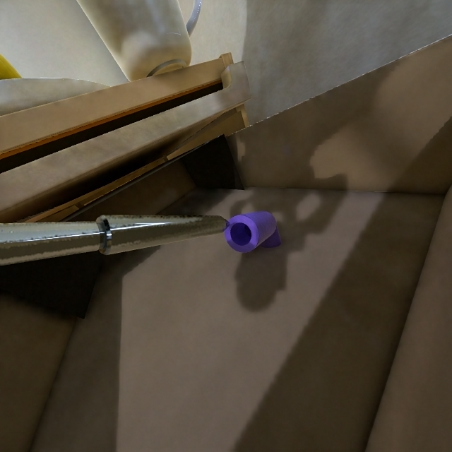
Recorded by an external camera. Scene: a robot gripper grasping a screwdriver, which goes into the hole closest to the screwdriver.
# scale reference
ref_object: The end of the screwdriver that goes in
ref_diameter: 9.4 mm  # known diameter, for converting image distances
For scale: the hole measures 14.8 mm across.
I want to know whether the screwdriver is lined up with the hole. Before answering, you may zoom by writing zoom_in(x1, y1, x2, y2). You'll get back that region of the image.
zoom_in(200, 170, 300, 270)
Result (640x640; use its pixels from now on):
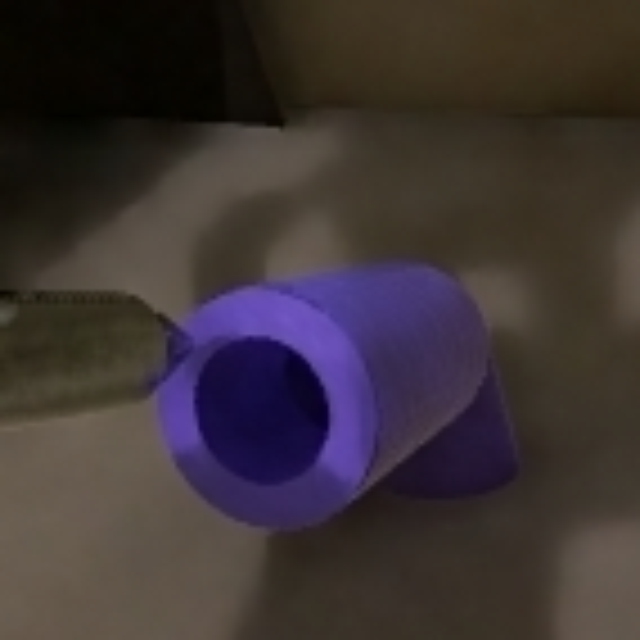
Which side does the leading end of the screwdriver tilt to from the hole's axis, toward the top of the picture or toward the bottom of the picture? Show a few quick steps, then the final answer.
Leading end at (192, 343)
20 mm back along its center line: (51, 356)
If it were straight, that would be at (53, 380)
The difference has a component of 23.1 px toward the top of the picture
At about 13.67 px/mm, that's 23.1 / 13.67 = 1.7 mm
Its back end leans asin(1.7 / 20) = 5° that way, so its leading end points toward the bottom of the picture
Final answer: down
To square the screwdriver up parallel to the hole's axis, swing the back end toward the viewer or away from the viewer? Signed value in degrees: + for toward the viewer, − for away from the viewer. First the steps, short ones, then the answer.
Leading end at (192, 343)
20 mm back along its center line: (51, 356)
If it were straight, that would be at (53, 380)
The difference has a component of 5.7 px toward the viewer
At about 10.36 px/mm, that's 5.7 / 10.36 = 0.6 mm
Its back end leans asin(0.6 / 20) = 2° that way, so its leading end points away from the viewer
Final answer: -2
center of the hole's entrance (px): (258, 411)
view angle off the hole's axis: 29°
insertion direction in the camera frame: [0.54, -0.15, 0.83]
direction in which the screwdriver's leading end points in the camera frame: [0.54, -0.06, 0.84]
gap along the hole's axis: 6.5 mm
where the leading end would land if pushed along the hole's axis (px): (225, 334)
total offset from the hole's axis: 8.2 mm
